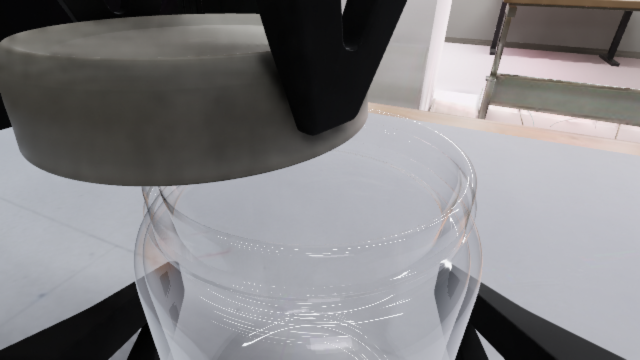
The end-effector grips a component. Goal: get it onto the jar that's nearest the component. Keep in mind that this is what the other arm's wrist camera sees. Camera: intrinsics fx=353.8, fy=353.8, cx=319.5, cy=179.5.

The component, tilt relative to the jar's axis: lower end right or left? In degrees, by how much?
1 degree right

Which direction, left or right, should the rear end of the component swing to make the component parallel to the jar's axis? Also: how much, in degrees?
1 degree right

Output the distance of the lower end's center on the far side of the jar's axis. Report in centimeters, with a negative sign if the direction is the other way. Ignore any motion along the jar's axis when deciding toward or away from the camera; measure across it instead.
2.2

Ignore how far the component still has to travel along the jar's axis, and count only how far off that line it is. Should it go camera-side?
Yes.

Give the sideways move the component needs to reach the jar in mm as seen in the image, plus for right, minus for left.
+24 mm

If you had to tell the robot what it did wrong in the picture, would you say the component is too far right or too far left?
I'd say it's too far left.

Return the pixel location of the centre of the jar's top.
(311, 148)

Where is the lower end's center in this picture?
(211, 107)

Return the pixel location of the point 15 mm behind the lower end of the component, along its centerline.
(202, 49)

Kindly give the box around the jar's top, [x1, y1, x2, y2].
[142, 100, 479, 254]

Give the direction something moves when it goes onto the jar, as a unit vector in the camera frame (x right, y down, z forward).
[-0.02, 0.87, 0.50]

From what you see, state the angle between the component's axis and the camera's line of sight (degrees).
73

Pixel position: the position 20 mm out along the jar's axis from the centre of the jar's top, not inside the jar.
(312, 58)

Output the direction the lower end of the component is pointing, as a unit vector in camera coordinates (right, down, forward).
[0.00, 0.87, 0.50]

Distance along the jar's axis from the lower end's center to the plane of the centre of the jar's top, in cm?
0.3 cm

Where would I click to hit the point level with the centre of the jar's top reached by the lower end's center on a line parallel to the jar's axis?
(213, 118)
